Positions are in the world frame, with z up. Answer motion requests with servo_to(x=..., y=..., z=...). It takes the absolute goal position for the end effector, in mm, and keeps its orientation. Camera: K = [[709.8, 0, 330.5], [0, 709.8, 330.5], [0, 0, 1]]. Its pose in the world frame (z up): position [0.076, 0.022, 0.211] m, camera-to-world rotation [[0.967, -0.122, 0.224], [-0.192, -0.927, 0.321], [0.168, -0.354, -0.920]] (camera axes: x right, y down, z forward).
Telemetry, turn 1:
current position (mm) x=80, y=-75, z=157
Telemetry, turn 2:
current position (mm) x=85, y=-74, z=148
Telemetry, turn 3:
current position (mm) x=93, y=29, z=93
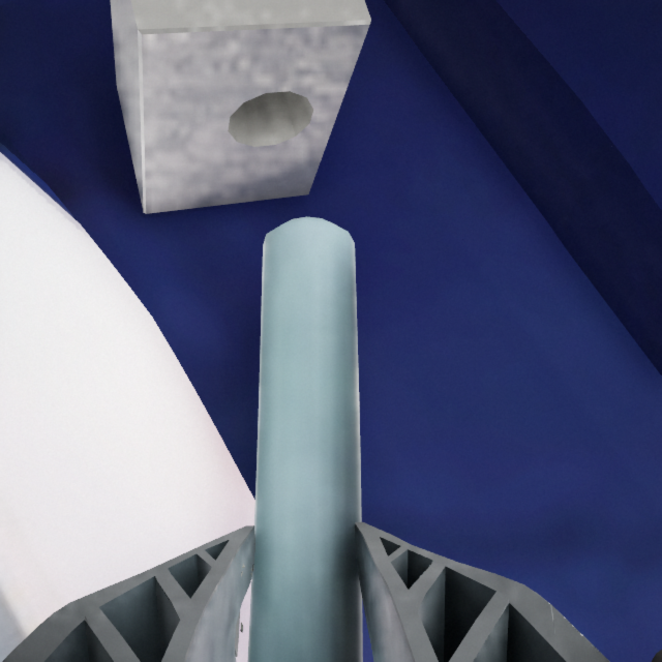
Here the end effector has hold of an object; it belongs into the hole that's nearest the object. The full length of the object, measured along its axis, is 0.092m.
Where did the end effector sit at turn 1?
x=80, y=-75, z=157
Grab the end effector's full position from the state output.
x=93, y=29, z=93
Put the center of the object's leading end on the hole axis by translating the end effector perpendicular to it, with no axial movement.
servo_to(x=93, y=29, z=89)
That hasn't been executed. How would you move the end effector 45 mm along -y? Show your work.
Now at x=93, y=29, z=93
Move by x=0, y=-45, z=0
x: 93 + 0 = 93
y: 29 - 45 = -16
z: 93 + 0 = 93
Answer: servo_to(x=93, y=-16, z=93)
